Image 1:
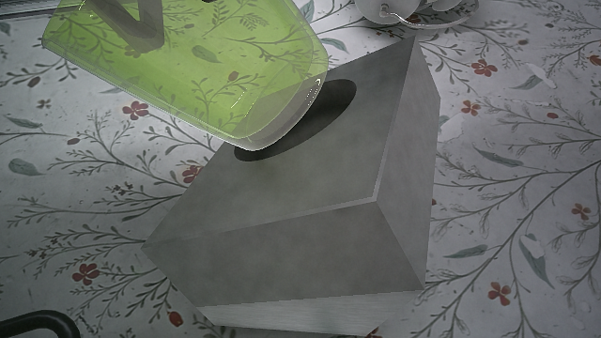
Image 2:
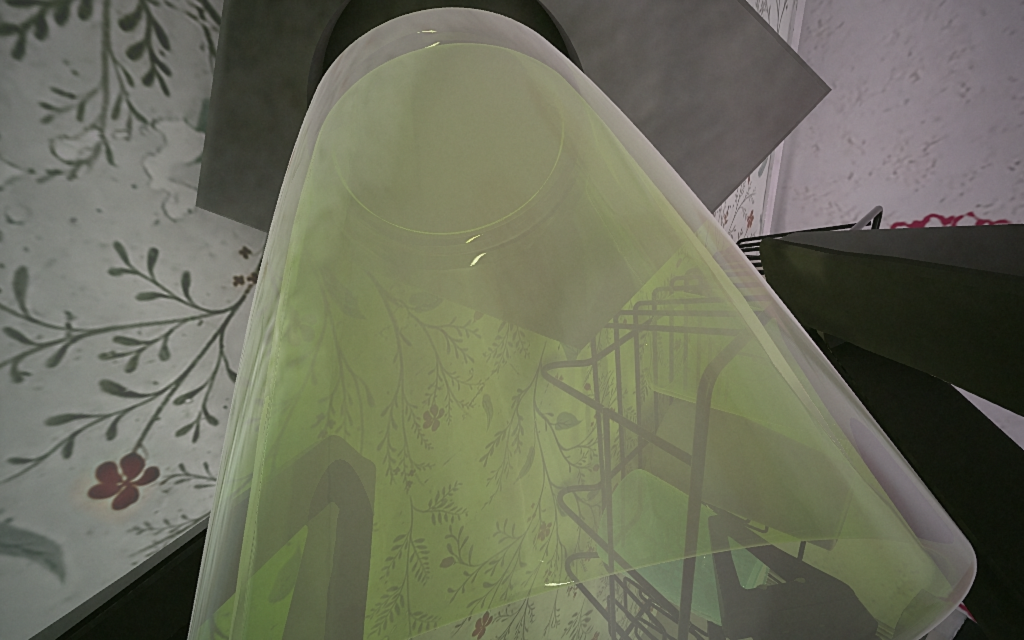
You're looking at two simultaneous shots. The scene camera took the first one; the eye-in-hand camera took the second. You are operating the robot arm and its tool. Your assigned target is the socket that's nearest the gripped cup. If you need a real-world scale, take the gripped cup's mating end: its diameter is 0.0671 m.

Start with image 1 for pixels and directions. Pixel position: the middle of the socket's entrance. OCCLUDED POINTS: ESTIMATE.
(293, 117)
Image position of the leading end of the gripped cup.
(283, 98)
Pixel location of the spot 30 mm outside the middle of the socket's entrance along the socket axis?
(261, 64)
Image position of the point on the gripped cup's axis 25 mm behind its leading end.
(243, 66)
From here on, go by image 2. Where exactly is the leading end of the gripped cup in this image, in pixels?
(454, 154)
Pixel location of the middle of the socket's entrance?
(455, 140)
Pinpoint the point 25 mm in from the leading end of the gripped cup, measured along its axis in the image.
(474, 235)
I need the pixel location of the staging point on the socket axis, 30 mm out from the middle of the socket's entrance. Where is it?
(456, 193)
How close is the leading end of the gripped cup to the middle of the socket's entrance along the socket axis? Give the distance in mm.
10.7 mm
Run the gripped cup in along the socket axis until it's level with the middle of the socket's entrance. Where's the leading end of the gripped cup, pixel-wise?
(453, 137)
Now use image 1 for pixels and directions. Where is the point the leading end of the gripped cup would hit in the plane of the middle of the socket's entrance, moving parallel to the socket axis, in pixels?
(293, 116)
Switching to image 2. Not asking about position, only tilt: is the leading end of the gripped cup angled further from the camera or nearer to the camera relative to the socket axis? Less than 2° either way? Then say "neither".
Nearer
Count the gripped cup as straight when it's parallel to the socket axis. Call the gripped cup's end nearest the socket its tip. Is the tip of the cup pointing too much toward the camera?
Yes
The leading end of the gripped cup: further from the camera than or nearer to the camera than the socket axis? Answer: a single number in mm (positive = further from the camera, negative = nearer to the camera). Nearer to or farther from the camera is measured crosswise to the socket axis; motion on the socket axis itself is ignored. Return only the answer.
-0.6
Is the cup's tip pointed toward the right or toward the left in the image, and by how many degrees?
Toward the left, 9°
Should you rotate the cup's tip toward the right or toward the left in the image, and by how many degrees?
Toward the right, 9°
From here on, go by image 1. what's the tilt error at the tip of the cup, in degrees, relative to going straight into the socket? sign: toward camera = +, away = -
-8°
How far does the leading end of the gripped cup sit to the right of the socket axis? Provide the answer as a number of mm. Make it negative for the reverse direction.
0.6
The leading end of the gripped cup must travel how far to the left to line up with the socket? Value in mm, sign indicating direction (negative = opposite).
0.6
